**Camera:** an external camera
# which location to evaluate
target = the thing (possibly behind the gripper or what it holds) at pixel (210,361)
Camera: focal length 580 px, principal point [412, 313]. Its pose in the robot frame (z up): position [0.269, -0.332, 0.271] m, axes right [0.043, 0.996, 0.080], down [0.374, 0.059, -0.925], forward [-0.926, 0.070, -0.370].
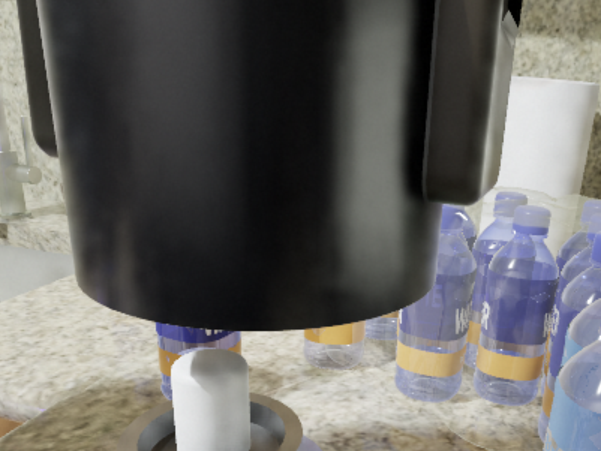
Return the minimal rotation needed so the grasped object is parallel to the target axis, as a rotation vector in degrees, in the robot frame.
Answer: [0, 0, 0]
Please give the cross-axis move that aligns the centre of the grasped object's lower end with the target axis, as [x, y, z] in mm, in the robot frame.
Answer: [0.0, -9.6, 0.0]
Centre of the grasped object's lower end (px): [268, 265]
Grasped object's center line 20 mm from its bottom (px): [266, 128]
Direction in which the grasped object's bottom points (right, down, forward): [-0.08, 0.93, 0.37]
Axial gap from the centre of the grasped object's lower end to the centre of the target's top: 17 mm
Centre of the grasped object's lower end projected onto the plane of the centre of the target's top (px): [269, 364]
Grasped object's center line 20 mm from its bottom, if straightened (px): [267, 128]
